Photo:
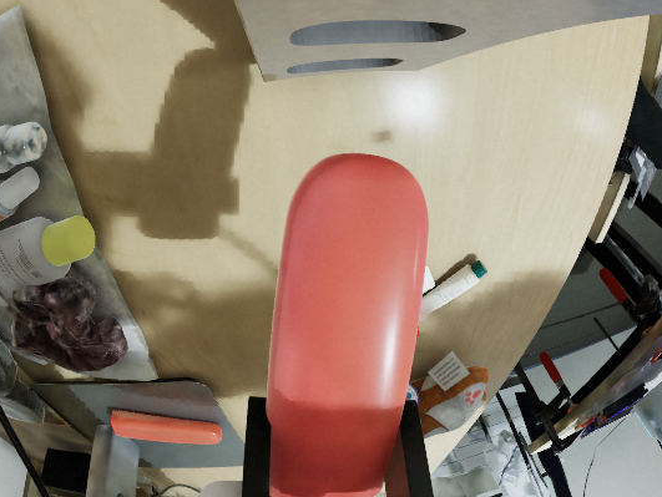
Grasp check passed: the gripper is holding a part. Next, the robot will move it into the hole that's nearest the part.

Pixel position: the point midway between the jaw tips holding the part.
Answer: (330, 408)
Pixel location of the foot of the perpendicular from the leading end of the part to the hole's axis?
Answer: (391, 152)
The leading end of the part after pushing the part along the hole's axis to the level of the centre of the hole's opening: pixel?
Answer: (352, 35)
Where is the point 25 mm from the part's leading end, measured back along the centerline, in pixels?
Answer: (354, 257)
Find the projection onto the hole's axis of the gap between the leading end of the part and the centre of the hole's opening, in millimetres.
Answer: 28.8
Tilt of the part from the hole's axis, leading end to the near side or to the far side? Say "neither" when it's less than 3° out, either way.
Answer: far side
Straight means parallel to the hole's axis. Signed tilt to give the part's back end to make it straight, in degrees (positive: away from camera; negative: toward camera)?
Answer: +9°
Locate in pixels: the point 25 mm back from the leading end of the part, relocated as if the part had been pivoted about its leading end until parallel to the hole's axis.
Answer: (373, 252)
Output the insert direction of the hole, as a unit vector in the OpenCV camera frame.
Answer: [-0.11, -0.91, -0.41]
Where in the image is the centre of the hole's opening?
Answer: (379, 33)
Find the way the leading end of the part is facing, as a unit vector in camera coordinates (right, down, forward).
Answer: [0.10, -0.96, -0.28]
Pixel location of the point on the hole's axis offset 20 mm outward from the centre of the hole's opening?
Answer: (388, 115)
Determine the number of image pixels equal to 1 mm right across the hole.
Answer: 4.4
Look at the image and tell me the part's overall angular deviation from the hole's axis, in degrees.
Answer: 14
